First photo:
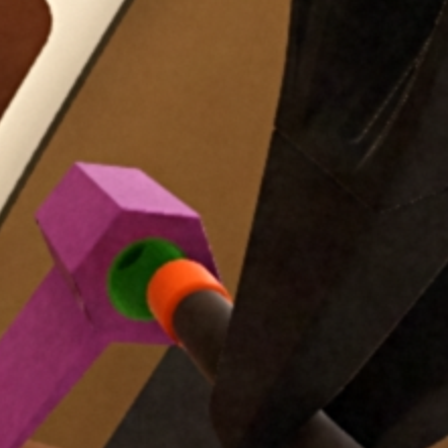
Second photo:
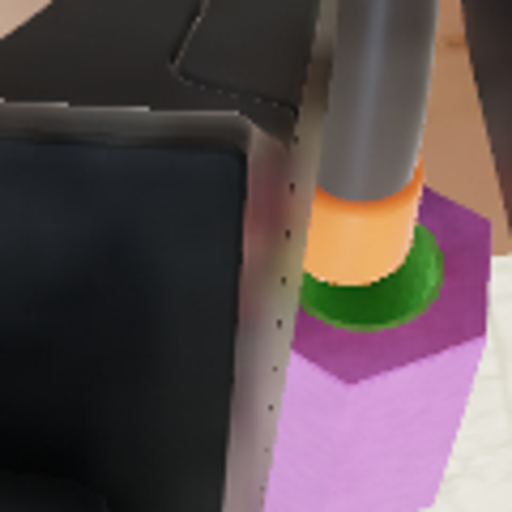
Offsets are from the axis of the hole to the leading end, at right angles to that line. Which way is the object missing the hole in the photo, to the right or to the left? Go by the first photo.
It's missing it to the right.
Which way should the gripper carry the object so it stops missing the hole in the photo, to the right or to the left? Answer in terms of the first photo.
It should carry it to the left.
